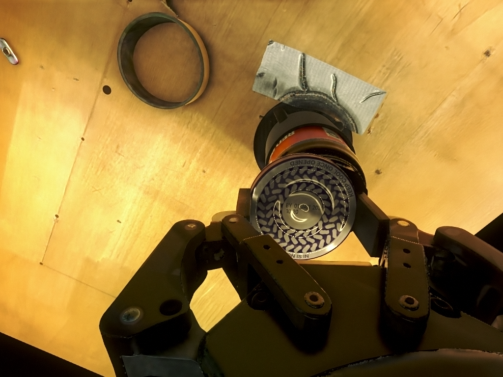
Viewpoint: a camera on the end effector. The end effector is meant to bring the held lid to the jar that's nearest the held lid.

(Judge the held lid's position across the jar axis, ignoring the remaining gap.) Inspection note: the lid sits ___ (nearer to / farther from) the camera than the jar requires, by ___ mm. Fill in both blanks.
Nearer to, 6.8 mm

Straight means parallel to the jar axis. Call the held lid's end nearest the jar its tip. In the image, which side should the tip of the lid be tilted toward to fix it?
Right

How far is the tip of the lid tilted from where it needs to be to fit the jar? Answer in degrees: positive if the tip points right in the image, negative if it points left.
-8°

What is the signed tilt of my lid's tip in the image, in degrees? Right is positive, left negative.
-8°

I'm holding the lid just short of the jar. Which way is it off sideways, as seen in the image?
Left.

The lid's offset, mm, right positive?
-12.6 mm

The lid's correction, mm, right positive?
12.6 mm

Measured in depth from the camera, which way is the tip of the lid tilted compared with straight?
Away from the camera
